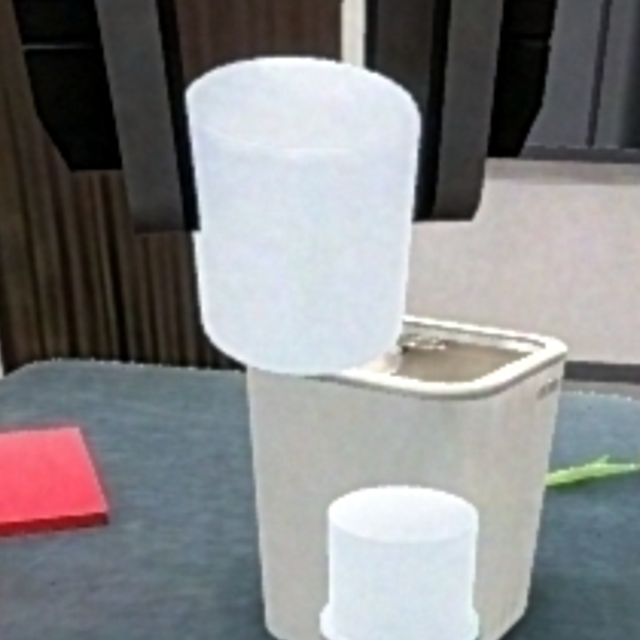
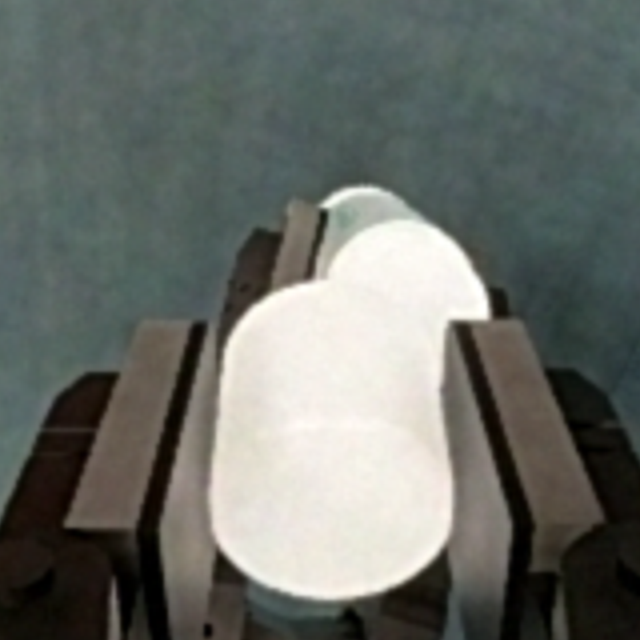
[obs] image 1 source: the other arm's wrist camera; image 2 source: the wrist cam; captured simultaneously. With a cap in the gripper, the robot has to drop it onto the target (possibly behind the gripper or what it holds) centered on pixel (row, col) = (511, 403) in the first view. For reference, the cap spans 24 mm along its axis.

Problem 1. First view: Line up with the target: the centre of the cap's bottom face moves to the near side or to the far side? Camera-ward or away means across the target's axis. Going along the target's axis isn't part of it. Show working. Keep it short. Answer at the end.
The first view: leading end at [303, 317], target at [403, 511]
The second view: leading end at [329, 371], target at [415, 320]
Let g be the gap along the axis, d the offset away from the first view's camera, and s the offset to the right in the first view
s ≈ -12.8 mm
In the first view it looks 22.4 mm out along the axis: 0.93 g + 0.38 d + 0.02 s = 22.4
In the second view it looks -0.5 mm out along the axis: 0.24 g - 0.68 d + 0.69 s = -0.5
Solving: g = 25.7 mm, d = -3.2 mm
=> far side
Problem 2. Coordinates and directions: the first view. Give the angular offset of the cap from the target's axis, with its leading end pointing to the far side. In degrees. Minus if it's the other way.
21
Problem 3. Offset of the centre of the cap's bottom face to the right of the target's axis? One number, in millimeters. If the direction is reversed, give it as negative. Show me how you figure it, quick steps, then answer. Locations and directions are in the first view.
Leading end at [303, 317], target at [403, 511]
Gap along the axis ≈ 25.7 mm
Pushed straight on, it lands at [307, 518]
Its miss has a component of 96.2 px left
Scale that way ≈ 7.52 px/mm
Offset = 96.2 / 7.52 = 12.8 mm
=> -12.8
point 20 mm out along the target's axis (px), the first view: [408, 361]
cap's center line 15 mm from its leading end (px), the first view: [302, 190]
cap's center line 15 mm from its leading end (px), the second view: [330, 457]
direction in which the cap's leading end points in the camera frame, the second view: [-0.03, -0.60, 0.80]
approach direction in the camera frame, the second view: [-0.09, -0.27, 0.96]
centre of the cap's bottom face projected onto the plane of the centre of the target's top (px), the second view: [317, 323]
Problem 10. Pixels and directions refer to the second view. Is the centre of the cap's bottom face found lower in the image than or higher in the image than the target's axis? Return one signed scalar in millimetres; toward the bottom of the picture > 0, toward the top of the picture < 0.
0.2
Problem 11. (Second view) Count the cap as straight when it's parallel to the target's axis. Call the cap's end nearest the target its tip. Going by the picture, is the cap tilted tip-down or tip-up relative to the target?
tip-up
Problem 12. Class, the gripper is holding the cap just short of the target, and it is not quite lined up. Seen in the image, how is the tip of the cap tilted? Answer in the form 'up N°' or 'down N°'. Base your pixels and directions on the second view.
up 21°
